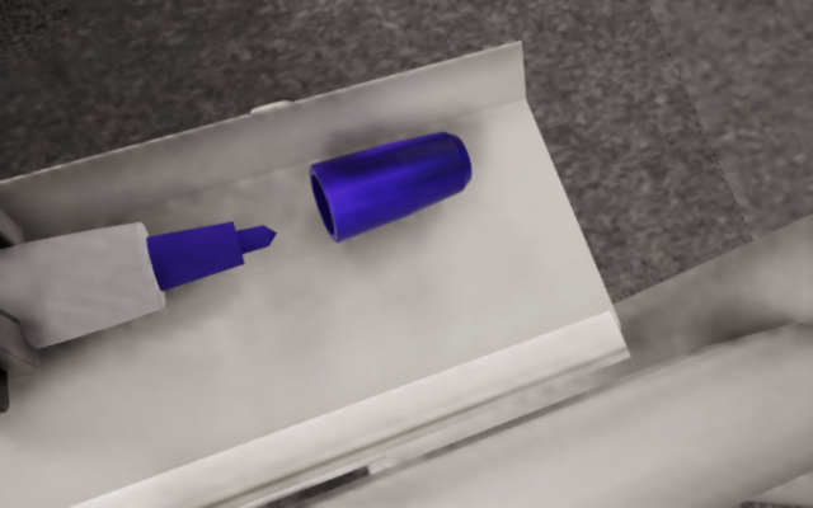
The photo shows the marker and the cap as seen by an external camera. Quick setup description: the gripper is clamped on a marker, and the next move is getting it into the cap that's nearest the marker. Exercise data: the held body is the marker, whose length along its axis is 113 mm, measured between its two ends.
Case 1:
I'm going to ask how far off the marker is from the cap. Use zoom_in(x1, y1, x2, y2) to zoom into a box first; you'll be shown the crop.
zoom_in(120, 40, 460, 380)
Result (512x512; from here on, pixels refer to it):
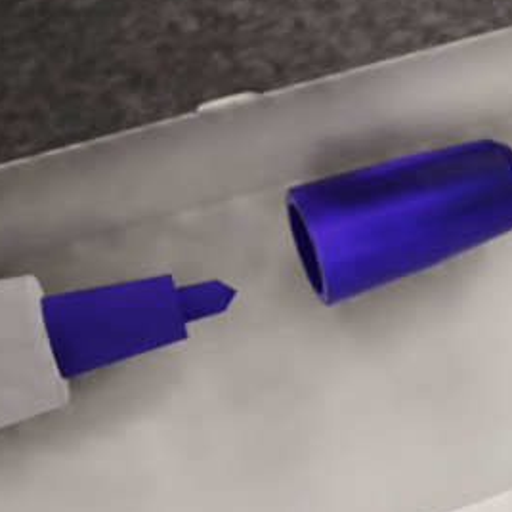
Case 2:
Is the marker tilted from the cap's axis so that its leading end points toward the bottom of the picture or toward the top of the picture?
Down
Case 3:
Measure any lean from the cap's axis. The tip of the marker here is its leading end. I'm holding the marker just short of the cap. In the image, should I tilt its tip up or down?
Up
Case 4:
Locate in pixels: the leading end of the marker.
(237, 291)
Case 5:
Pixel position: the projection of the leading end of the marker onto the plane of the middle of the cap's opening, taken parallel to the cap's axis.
(312, 265)
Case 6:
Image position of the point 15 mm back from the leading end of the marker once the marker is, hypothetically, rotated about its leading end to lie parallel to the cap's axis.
(115, 332)
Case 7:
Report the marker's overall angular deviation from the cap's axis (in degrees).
5
